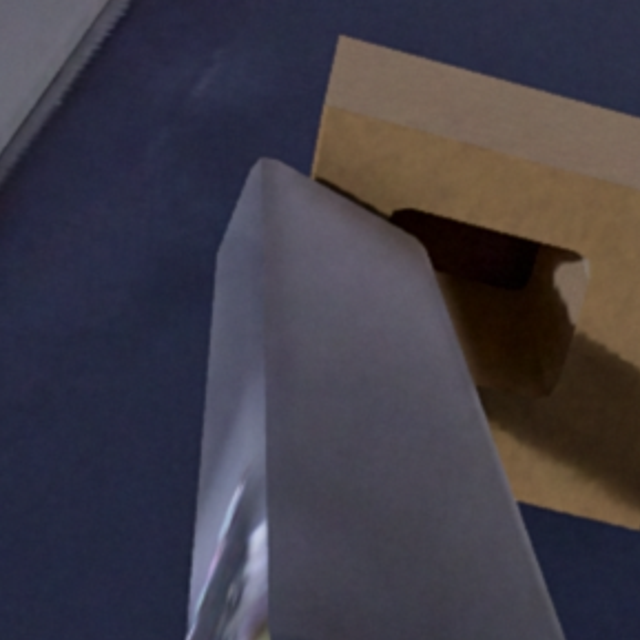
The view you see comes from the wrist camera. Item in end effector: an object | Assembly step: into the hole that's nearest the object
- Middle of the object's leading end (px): [320, 256]
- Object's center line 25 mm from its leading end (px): [331, 340]
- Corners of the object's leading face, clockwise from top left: [258, 147], [430, 244], [376, 357], [210, 269]
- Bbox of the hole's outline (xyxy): [356, 201, 596, 403]
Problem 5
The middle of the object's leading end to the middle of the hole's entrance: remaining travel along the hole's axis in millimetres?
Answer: Can't tell exactly from nearly end-on: roughly 0 to 15 mm. A look from the side would help.
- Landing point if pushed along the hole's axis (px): [322, 246]
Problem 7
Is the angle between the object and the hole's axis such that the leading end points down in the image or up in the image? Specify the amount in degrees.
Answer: 0°
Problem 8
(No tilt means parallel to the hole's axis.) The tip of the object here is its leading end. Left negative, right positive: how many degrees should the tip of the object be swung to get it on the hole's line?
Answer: 4°
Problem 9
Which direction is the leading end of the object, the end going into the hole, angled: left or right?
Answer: left
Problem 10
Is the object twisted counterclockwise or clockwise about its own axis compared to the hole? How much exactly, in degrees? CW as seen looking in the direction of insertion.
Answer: Clockwise, 14°
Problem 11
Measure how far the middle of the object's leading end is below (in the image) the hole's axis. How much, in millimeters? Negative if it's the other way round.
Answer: -4.7
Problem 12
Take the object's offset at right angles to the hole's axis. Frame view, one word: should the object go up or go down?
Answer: down
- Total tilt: 4°
